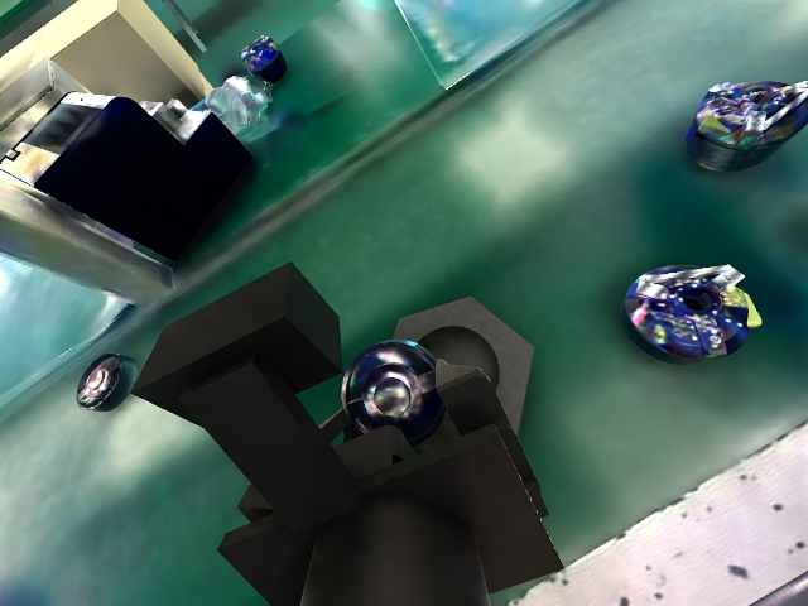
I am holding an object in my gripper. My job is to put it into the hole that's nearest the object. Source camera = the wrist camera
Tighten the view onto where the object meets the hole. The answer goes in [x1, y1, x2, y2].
[300, 260, 610, 570]
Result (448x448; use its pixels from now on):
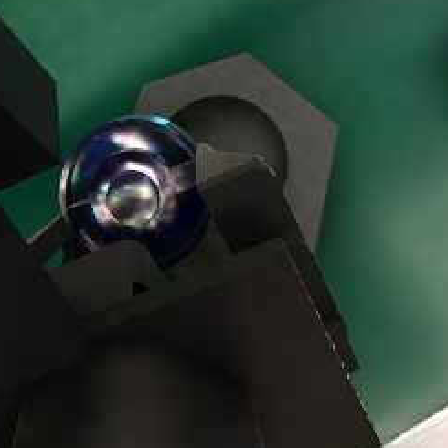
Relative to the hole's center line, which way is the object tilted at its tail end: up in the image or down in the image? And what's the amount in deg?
down, 23 degrees
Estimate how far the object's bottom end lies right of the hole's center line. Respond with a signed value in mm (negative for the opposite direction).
-31.4
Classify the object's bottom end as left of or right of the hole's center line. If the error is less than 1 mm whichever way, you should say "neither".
left
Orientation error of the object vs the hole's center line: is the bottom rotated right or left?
left
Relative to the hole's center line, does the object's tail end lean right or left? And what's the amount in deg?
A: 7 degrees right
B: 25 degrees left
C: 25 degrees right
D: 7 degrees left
A
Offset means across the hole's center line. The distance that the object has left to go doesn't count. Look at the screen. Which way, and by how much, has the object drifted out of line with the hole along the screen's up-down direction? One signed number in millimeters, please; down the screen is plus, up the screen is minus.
+15.2 mm
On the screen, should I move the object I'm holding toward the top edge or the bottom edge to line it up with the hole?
top
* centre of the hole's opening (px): [217, 159]
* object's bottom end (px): [141, 185]
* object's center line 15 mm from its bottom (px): [135, 194]
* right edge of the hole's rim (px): [287, 155]
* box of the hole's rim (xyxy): [153, 95, 287, 230]
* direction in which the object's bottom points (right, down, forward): [0.15, 0.01, 0.99]
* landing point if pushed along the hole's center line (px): [157, 193]
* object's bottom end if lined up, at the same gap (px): [207, 147]
